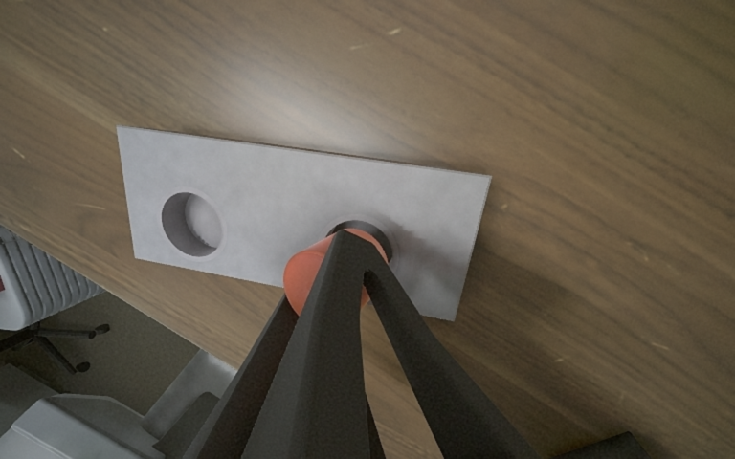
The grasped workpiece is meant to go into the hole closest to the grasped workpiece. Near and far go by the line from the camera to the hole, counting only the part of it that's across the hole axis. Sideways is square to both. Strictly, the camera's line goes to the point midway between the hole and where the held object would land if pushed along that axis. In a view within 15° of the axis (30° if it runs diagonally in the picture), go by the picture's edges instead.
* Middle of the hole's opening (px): [356, 255]
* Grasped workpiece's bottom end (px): [355, 262]
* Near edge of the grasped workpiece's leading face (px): [368, 233]
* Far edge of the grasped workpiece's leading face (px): [343, 287]
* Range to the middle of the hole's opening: 11.1 cm
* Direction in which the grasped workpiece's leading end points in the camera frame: [0.44, -0.26, 0.86]
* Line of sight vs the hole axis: 24°
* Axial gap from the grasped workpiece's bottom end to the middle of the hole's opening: 10.0 mm
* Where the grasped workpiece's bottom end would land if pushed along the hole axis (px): [360, 253]
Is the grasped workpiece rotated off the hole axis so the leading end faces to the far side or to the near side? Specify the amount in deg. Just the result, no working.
9° to the near side
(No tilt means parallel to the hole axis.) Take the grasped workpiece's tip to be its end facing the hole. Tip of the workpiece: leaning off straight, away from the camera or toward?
Toward
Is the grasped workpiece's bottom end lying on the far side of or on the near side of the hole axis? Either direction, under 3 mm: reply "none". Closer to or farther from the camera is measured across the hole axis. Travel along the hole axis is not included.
none
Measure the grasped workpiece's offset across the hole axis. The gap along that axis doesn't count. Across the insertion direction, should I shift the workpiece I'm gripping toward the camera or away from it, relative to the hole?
I should shift it away from the camera.
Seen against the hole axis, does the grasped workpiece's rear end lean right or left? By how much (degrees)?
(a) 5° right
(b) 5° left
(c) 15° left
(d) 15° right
c
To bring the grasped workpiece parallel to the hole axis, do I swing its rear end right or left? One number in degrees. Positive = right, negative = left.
15
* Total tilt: 17°
